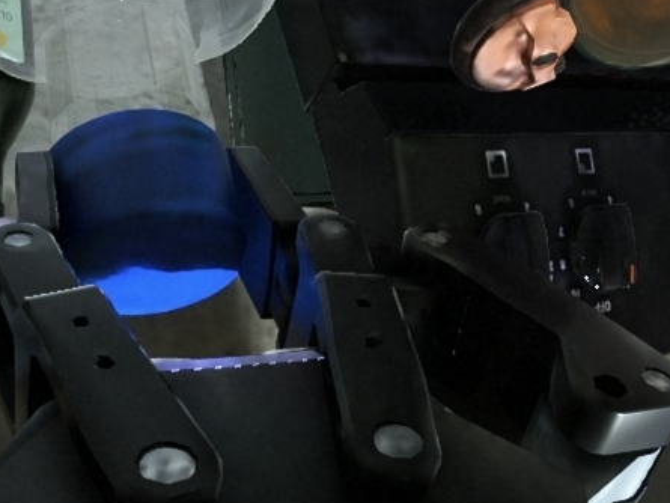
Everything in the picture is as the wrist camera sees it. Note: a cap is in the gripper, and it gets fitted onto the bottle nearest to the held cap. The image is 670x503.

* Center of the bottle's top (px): (128,126)
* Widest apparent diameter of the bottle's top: 156 px
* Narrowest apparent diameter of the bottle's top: 75 px
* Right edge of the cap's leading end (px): (225,154)
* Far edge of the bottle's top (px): (133,161)
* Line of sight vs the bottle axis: 61 degrees
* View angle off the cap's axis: 53 degrees
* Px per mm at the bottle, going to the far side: 2.1
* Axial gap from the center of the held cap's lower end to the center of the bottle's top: 11 mm
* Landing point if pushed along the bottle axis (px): (127,127)
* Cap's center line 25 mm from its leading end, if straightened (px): (147,274)

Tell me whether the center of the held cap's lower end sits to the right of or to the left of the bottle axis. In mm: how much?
0 mm

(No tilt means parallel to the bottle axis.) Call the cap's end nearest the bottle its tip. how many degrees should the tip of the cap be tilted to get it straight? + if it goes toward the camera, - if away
+12°

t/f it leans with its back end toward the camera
true
